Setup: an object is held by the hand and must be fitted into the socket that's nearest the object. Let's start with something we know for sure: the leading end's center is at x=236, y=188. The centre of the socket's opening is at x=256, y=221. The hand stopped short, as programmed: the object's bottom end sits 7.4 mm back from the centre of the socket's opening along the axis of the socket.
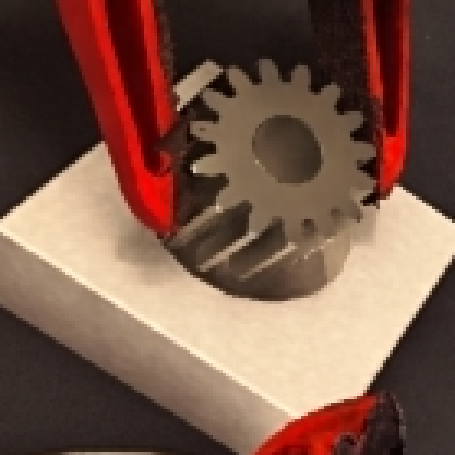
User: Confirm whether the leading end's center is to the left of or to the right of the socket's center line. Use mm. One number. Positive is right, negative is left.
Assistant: -7.3

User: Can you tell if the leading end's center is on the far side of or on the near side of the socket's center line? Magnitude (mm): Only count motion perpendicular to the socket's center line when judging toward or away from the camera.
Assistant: 0.6 mm to the near side

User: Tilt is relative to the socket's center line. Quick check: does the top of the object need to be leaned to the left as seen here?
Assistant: Yes.

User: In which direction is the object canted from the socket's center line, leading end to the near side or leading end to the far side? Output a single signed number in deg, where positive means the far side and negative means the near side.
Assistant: 15

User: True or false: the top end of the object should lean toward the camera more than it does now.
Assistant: False
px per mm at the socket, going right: 4.5
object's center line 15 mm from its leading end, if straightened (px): x=259, y=145
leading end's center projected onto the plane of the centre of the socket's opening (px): x=225, y=209
